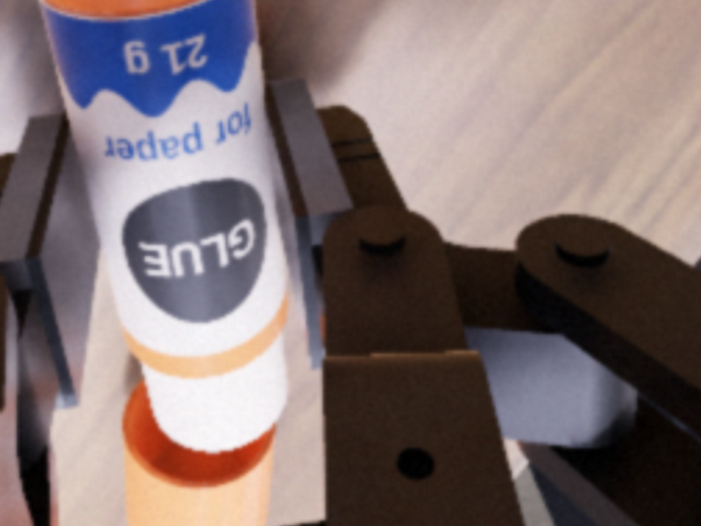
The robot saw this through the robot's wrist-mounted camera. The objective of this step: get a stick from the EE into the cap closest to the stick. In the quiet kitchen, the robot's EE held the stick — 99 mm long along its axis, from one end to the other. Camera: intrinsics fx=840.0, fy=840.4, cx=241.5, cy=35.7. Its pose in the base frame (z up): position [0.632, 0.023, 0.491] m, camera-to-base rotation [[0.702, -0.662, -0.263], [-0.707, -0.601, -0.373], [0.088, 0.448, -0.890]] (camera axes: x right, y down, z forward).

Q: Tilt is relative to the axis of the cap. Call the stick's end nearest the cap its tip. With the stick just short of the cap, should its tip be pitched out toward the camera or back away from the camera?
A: Out toward the camera
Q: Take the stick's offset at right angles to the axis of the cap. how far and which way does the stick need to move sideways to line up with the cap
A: 3.5 mm left
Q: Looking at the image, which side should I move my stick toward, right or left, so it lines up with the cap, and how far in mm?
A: Left, 3.5 mm
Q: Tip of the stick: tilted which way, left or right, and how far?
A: 8° to the right
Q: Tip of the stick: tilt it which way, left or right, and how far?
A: 8° to the left
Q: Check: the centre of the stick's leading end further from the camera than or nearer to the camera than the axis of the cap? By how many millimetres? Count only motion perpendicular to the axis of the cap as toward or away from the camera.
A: 0.8 mm further
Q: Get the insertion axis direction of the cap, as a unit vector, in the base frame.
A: [-0.74, -0.68, 0.00]
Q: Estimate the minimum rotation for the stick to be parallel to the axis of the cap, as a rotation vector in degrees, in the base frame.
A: [-1, 1, -9]
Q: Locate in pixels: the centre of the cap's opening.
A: [199, 417]
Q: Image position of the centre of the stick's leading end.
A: [219, 388]
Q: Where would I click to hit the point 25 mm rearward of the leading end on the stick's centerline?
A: [201, 288]
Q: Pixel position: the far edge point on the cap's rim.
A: [201, 362]
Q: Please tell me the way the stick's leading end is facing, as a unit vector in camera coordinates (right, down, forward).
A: [0.11, 0.87, 0.49]
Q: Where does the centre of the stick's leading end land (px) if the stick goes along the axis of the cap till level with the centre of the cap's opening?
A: [218, 414]
